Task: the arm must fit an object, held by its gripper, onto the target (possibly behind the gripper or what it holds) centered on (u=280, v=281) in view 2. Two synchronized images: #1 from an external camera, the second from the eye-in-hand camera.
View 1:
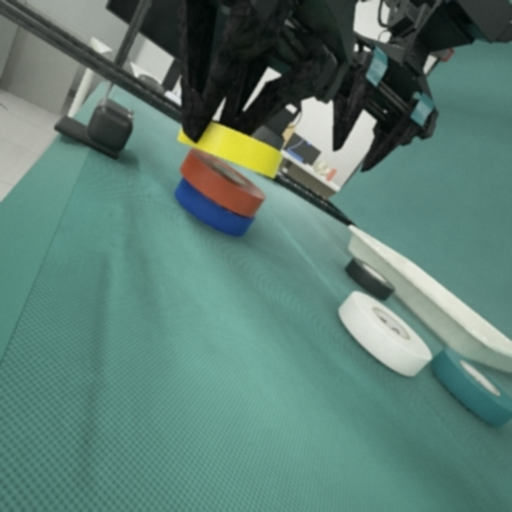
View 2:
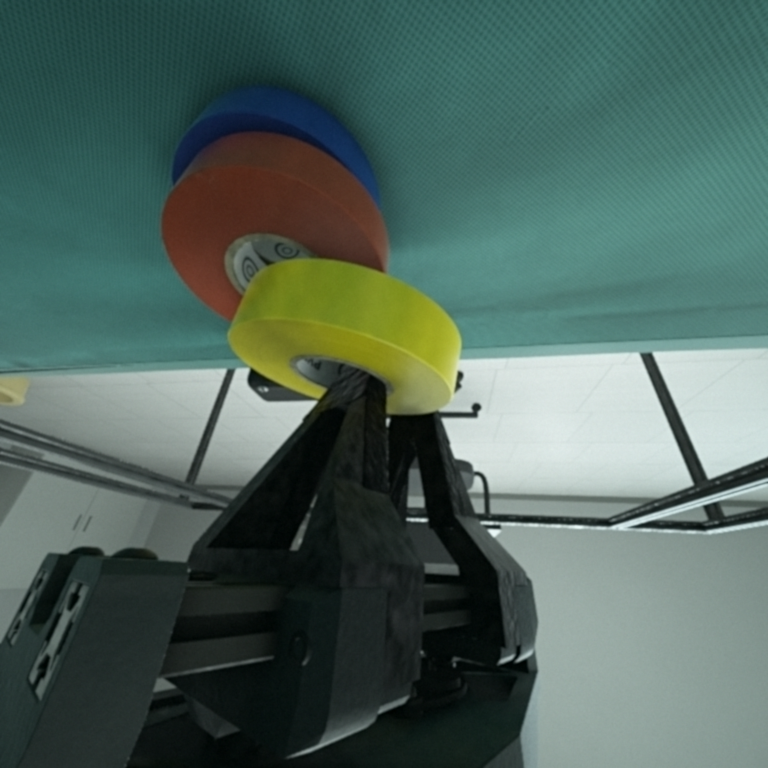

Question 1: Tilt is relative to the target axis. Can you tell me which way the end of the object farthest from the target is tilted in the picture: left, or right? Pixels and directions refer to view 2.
Left

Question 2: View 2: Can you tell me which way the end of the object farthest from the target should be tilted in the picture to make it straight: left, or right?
Right

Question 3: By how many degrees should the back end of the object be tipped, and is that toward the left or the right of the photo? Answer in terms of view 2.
4.9°, toward the right.

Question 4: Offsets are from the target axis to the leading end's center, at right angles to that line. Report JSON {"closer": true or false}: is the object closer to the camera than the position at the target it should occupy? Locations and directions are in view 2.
{"closer": false}

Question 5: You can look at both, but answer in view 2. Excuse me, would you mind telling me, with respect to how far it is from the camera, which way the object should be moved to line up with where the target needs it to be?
Nearer the camera

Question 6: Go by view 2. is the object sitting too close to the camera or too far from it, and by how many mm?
too far from the camera, 3 mm

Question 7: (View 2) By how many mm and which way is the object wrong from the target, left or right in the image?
30 mm right

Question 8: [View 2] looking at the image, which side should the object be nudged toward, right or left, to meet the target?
left

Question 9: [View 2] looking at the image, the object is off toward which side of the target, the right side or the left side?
the right side

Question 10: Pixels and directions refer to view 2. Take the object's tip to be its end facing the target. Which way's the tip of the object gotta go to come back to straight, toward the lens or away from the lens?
Away

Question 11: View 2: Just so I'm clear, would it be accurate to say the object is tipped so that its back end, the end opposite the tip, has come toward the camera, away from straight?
No

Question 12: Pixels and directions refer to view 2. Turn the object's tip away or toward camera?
away
